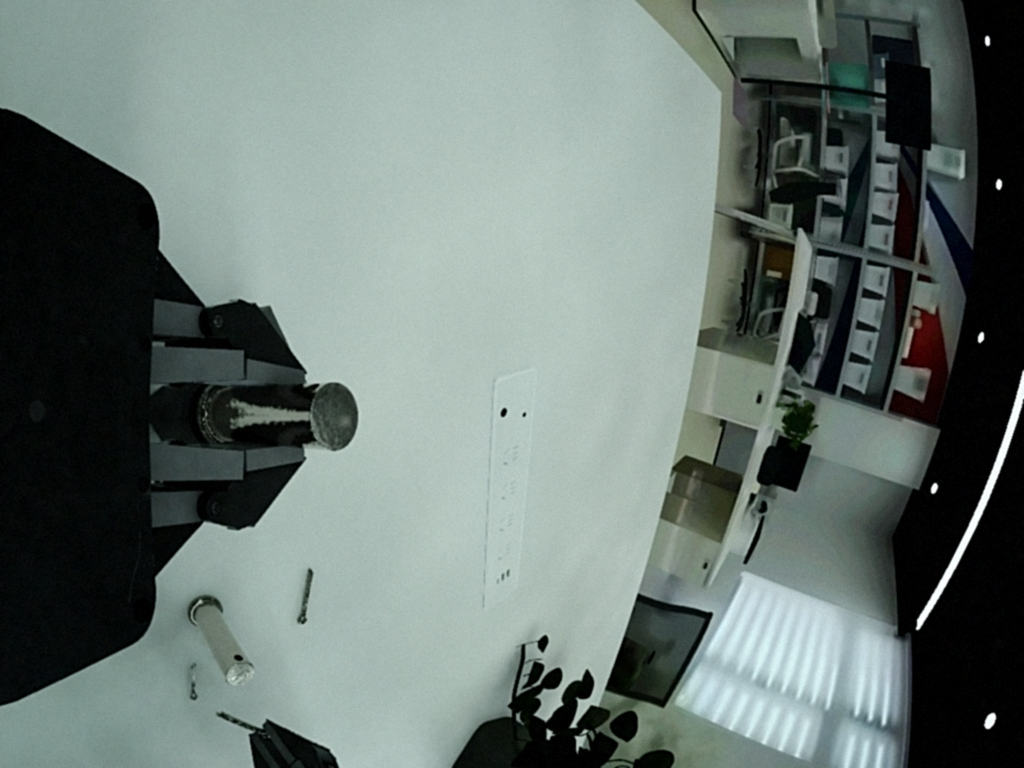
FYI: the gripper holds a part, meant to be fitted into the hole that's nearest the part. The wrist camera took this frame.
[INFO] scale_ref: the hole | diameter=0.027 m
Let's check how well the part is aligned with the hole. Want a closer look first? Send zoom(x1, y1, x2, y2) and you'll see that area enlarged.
zoom(190, 290, 410, 510)
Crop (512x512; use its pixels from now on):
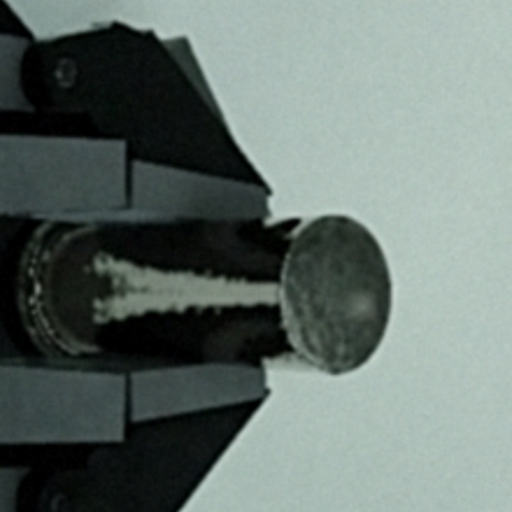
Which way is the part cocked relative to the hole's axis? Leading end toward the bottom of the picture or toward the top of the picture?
Down
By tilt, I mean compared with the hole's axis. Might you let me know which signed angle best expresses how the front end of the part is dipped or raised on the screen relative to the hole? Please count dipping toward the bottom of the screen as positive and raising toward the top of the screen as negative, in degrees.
+4°
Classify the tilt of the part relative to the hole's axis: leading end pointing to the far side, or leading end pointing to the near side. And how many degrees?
2° to the near side
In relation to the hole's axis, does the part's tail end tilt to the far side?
Yes
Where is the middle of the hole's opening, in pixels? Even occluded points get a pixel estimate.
(67, 289)
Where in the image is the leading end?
(77, 288)
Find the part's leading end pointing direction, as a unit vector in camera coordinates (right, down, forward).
[-0.91, 0.03, 0.41]
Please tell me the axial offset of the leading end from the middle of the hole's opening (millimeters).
1.6
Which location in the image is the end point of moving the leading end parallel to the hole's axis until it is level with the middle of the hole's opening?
(73, 287)
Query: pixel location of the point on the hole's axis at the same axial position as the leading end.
(72, 289)
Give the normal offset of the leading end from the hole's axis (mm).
1.1
